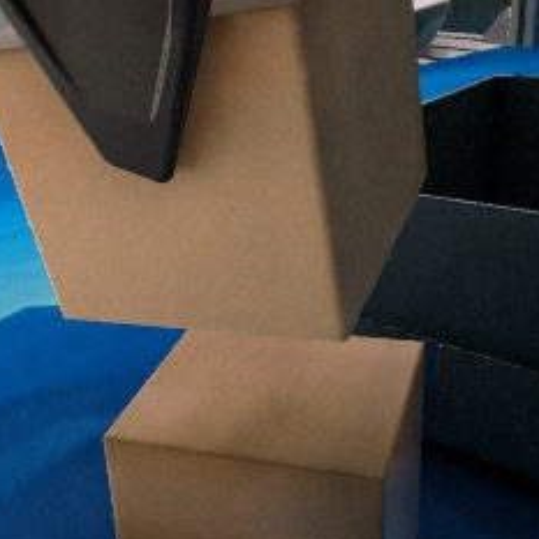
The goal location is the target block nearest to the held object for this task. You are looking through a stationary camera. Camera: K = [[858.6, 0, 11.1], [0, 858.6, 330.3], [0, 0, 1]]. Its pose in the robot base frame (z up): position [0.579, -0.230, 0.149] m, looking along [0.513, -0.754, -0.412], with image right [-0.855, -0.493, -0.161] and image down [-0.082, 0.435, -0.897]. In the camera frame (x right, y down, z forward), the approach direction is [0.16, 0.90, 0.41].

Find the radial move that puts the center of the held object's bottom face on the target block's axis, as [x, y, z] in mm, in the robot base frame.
[-3.4, -2.4, 0.0]
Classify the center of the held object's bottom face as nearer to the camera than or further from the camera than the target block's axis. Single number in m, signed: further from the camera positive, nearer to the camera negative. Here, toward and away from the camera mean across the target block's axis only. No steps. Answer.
-0.001
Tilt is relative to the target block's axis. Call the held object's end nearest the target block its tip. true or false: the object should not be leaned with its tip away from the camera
true
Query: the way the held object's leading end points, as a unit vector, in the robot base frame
[-0.08, -0.20, -0.98]
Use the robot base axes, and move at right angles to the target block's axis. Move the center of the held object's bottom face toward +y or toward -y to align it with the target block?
-y
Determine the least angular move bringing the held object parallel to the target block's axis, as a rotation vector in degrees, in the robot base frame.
[12, -4, 0]
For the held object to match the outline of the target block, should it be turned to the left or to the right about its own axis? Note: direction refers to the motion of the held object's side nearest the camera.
Right
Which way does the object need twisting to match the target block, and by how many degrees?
Counterclockwise, 6°
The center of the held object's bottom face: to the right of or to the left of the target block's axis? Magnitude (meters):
Left, 0.004 m
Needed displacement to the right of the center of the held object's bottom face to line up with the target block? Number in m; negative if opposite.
+0.004
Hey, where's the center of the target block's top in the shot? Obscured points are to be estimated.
(269, 386)
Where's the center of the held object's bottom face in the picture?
(245, 248)
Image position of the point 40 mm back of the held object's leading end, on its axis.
(206, 71)
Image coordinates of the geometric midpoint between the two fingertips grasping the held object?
(200, 98)
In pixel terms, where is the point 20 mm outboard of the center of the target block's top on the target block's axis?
(266, 308)
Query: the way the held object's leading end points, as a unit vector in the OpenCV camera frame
[0.32, 0.79, 0.51]
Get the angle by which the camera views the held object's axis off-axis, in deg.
60°
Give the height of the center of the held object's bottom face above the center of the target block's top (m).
0.035 m
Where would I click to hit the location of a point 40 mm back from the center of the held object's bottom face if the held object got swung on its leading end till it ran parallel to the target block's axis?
(234, 57)
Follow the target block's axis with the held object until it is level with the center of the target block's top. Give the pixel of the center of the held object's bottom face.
(252, 390)
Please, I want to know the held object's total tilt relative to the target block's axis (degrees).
12°
